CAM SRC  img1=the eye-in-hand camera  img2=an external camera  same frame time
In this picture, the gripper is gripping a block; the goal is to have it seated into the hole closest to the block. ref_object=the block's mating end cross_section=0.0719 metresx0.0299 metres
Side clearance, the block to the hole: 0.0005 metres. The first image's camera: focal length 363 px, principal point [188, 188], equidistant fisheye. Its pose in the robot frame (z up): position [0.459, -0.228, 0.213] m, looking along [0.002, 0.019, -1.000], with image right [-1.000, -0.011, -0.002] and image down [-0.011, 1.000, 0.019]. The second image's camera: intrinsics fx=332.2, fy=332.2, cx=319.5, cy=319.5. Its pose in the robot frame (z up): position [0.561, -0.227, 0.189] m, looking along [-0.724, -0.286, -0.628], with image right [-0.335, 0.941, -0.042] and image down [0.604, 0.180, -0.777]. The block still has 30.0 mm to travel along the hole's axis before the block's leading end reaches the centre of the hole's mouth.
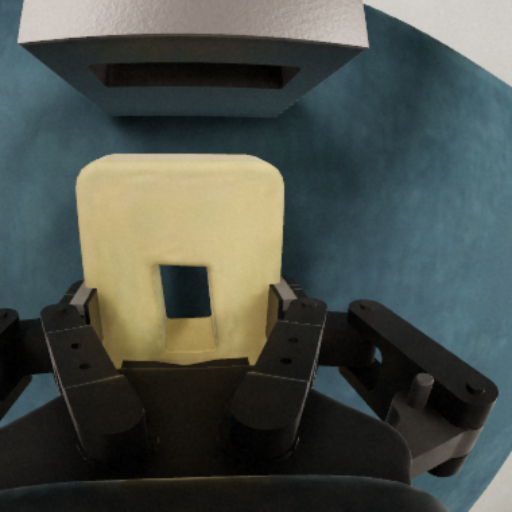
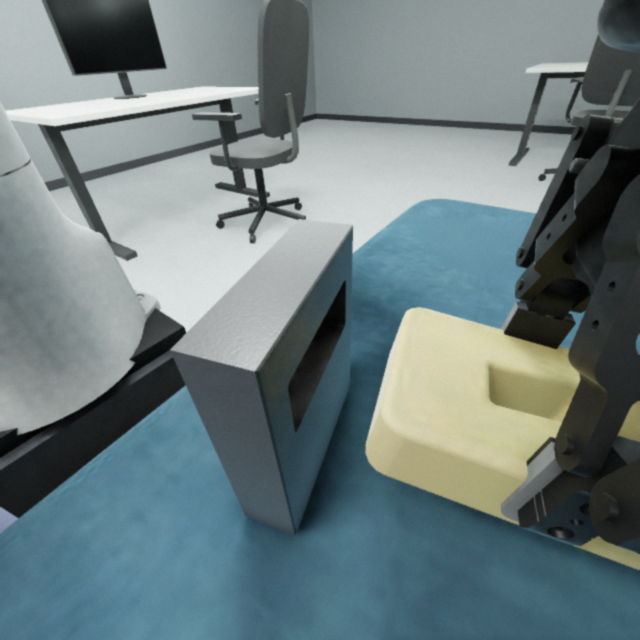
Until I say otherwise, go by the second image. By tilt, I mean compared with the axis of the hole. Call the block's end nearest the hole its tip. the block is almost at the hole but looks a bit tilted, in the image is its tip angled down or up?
its tip is angled up.

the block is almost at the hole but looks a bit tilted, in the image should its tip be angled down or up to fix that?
its tip should be angled down.

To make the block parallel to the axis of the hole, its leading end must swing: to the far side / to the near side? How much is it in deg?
far side, 7°

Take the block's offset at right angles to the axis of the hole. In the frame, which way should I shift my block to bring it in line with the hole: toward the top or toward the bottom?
top

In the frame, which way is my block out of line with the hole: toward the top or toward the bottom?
bottom

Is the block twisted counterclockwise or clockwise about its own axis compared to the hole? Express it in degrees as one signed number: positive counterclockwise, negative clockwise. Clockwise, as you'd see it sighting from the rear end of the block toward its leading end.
-2
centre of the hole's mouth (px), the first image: [194, 75]
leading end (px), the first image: [180, 157]
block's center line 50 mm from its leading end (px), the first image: [179, 283]
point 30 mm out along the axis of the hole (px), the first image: [193, 156]
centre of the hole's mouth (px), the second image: [323, 348]
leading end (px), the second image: [386, 374]
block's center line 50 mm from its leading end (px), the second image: [508, 416]
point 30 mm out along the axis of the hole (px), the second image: [389, 362]
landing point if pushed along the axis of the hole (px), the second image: [320, 359]
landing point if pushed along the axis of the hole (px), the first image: [181, 77]
